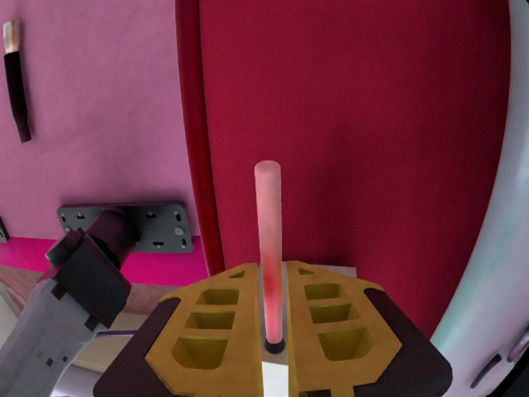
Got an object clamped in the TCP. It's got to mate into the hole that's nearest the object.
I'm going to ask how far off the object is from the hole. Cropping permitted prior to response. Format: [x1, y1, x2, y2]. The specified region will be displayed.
[220, 280, 320, 380]
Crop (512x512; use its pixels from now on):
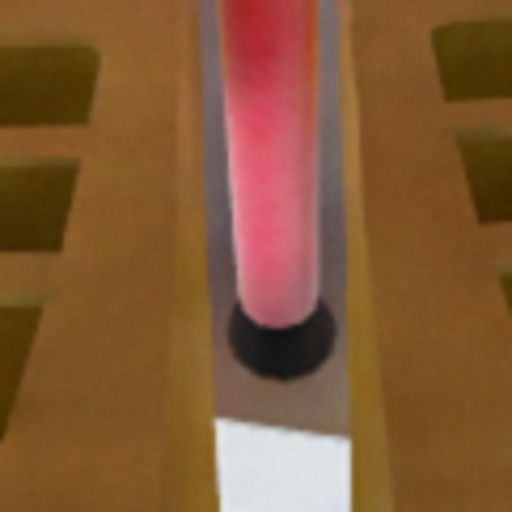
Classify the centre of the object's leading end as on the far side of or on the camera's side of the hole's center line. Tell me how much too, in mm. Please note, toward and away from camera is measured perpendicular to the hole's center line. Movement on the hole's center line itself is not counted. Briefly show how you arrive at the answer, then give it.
Leading end at [278, 295], hole at [282, 331]
Gap along the axis ≈ 2.4 mm
Pushed straight in, it lands at [279, 310]
Its miss has a component of 21.8 px away from the camera
Scale that way ≈ 9.15 px/mm
Offset = 21.8 / 9.15 = 2.4 mm
Answer: Far side, 2.4 mm
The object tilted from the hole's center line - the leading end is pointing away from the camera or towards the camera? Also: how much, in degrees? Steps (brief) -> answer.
Leading end at [278, 295]
30 mm back along its center line: [270, 76]
If it were straight, that would be at [272, 69]
The difference has a component of 7.0 px towards the camera
At about 9.91 px/mm, that's 7.0 / 9.91 = 0.7 mm
Its back end leans asin(0.7 / 30) = 1° that way, so its leading end points away from the camera
Answer: Away, 1°
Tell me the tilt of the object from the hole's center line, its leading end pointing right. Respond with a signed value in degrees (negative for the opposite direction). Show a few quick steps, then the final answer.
Leading end at [278, 295]
30 mm back along its center line: [270, 76]
If it were straight, that would be at [272, 69]
The difference has a component of 2.5 px left
At about 13.7 px/mm, that's 2.5 / 13.7 = 0.2 mm
Its back end leans asin(0.2 / 30) = 0° that way
Answer: 0
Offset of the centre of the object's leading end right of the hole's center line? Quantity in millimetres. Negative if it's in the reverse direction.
-0.2
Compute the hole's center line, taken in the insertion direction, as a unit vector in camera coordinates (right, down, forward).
[0.04, 0.89, 0.45]
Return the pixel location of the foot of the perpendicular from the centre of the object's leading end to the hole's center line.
[281, 317]
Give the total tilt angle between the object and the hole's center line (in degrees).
1°
